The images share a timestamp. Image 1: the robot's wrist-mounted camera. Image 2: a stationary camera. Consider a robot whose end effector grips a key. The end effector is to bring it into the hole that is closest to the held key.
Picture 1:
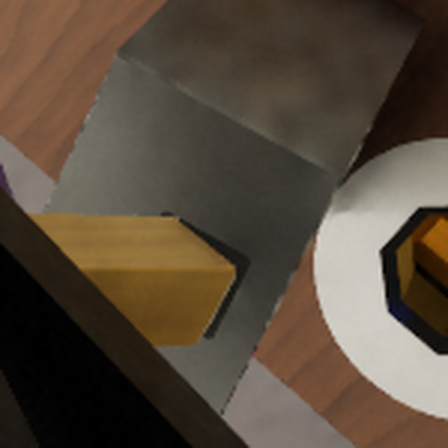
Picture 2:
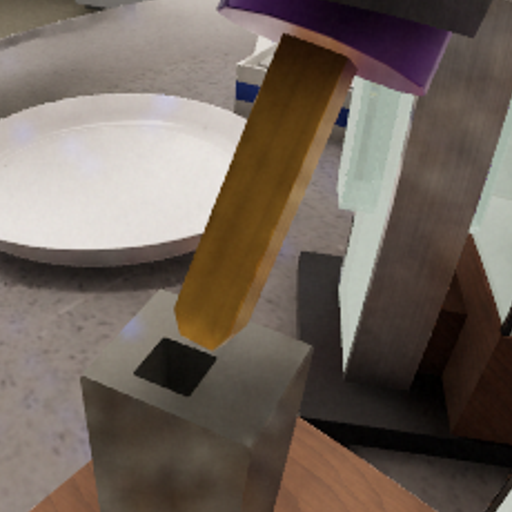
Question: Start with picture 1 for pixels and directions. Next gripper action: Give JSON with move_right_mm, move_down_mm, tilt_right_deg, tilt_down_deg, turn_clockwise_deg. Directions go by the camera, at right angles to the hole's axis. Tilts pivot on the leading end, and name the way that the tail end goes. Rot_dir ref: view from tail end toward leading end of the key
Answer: {"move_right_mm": -3.3, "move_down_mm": 3.3, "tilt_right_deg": 21, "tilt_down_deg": 17, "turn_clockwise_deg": 1}
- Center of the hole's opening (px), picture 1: (187, 275)
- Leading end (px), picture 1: (204, 280)
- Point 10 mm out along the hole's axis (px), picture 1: (155, 324)
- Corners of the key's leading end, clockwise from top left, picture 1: (195, 227), (248, 270), (214, 333), (162, 289)
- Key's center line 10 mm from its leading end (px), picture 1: (128, 281)
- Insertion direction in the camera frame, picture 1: [0.35, -0.14, 0.93]
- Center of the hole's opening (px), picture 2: (175, 365)
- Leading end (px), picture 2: (202, 339)
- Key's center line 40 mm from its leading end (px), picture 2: (339, 9)
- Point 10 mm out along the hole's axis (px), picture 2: (176, 305)
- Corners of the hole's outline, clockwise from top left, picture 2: (163, 336), (218, 357), (188, 398), (131, 374)
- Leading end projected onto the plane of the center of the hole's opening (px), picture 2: (199, 386)
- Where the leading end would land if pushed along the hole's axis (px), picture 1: (228, 242)
